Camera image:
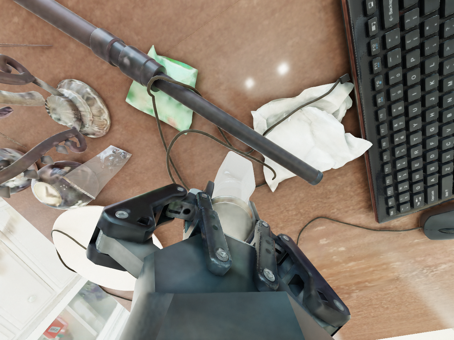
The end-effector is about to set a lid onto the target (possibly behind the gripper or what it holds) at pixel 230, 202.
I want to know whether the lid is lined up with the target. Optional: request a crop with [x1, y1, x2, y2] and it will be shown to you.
[200, 160, 300, 260]
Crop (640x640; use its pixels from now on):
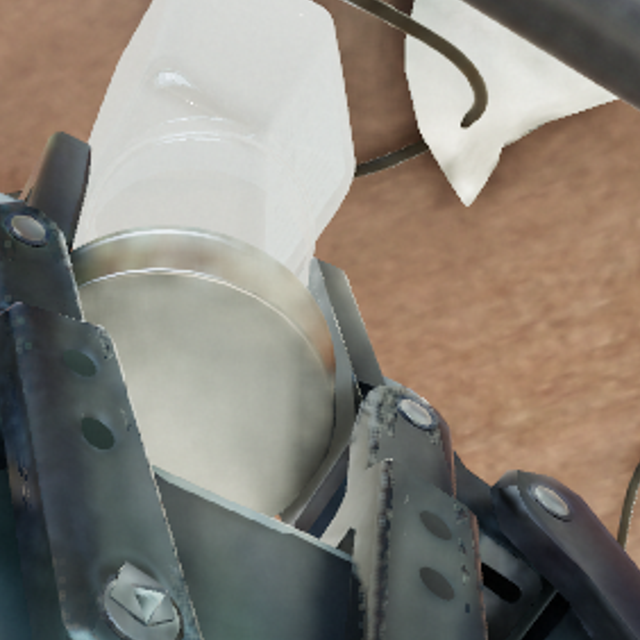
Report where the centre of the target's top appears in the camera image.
[194, 271]
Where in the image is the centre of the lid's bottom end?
[170, 366]
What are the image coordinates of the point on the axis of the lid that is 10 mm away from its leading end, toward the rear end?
[166, 413]
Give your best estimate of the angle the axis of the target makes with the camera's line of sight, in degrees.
33°
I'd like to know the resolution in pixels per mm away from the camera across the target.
5.4
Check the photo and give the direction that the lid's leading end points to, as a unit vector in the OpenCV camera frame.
[0.05, -0.35, 0.94]
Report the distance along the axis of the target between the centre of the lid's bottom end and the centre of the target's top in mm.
24 mm
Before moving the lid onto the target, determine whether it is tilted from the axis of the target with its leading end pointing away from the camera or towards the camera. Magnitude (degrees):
away, 2°
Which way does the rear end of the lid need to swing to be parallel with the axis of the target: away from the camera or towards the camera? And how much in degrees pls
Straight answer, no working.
away, 2°
